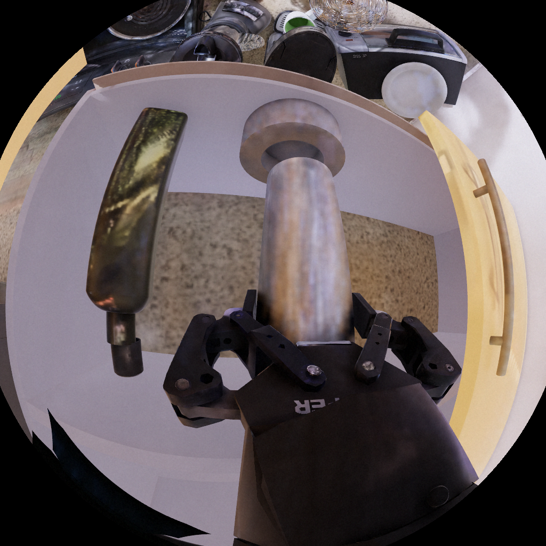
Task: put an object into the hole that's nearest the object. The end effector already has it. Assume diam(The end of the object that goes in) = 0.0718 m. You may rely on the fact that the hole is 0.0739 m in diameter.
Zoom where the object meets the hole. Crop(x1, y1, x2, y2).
crop(120, 130, 410, 420)
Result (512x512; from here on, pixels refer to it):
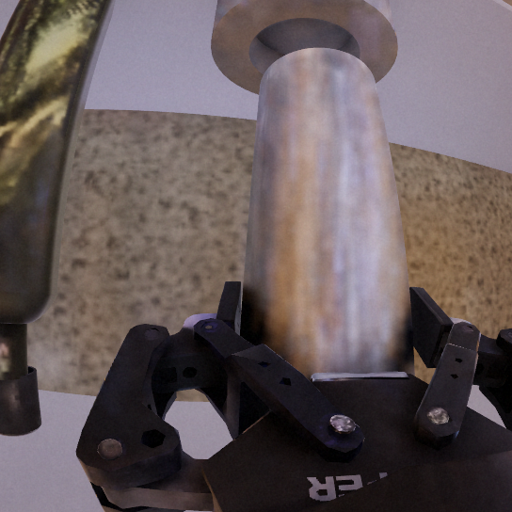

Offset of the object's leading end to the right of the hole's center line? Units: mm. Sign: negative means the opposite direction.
7.9

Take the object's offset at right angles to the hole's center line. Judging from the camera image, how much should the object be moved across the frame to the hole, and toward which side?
7.9 mm toward the left

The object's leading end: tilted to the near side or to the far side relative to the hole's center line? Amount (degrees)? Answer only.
far side, 10 deg

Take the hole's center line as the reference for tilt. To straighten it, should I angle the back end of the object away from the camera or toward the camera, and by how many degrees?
Away from the camera, 10 degrees

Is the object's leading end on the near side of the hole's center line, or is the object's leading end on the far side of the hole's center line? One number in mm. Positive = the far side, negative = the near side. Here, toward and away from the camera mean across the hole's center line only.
-6.7

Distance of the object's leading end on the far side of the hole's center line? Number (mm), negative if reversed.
-6.7

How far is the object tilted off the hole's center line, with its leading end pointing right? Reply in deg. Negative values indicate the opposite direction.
-1

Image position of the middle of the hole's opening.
(304, 55)

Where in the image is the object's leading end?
(317, 90)

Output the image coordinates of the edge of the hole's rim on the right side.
(359, 56)

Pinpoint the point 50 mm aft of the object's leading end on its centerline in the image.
(321, 157)

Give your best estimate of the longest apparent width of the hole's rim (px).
111 px

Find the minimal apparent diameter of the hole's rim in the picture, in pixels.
67 px

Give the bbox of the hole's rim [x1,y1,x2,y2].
[249, 18, 360, 85]

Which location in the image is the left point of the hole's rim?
(249, 57)

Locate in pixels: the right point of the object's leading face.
(375, 90)

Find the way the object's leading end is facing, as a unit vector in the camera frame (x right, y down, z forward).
[0.03, -0.95, 0.31]

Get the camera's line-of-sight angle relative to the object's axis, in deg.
46 deg

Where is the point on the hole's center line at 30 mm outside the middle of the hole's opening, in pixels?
(305, 91)

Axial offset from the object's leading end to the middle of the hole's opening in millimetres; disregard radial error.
33.8 mm

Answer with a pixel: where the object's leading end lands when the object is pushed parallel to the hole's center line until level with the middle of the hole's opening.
(316, 49)

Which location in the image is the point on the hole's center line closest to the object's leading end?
(305, 96)

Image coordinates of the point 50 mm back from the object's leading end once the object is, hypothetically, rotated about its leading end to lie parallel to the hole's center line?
(319, 164)
